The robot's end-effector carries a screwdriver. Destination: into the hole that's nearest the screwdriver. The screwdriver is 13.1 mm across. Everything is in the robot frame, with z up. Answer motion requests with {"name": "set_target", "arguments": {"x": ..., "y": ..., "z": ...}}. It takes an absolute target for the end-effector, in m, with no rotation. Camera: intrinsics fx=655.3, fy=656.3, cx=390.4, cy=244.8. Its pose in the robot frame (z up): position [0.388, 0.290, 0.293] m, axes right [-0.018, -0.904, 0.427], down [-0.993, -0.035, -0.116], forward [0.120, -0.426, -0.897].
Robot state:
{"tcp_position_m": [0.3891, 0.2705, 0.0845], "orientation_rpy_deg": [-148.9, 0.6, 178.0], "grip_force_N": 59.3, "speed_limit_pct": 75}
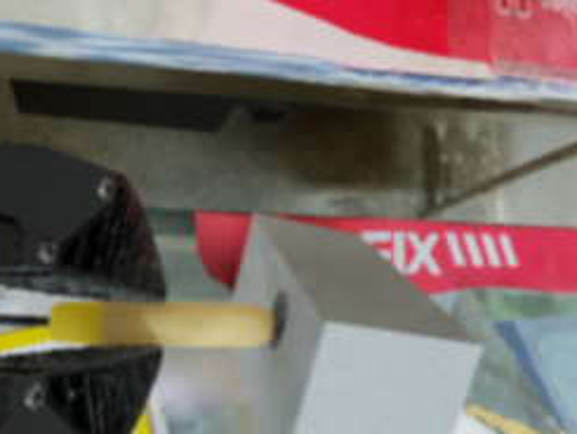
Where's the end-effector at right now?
[0.3891, 0.2705, 0.0845]
